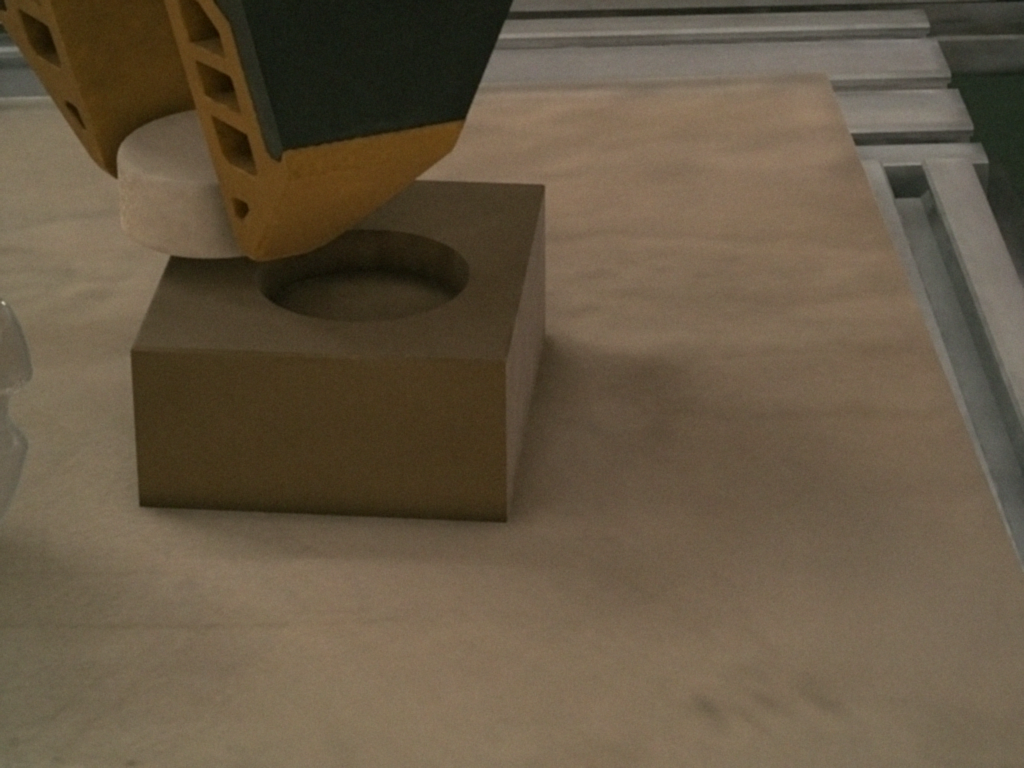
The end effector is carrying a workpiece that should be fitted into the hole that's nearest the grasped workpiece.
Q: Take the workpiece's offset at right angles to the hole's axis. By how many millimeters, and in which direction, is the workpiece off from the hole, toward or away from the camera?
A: 13.3 mm away from the camera

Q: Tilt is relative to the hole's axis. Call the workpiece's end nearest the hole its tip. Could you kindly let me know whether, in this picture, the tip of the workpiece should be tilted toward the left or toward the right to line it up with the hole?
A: The tip should be tilted toward the left.

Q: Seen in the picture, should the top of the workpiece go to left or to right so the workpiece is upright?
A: right

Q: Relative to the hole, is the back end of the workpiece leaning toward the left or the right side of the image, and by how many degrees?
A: Toward the left side, 2 degrees

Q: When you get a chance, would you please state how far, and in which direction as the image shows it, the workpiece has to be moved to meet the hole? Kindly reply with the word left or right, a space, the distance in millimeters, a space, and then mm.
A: right 23.2 mm

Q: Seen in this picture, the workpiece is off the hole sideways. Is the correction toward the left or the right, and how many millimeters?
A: Toward the right, 23.2 mm

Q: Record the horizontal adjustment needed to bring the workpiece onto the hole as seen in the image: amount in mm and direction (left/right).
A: 23.2 mm right
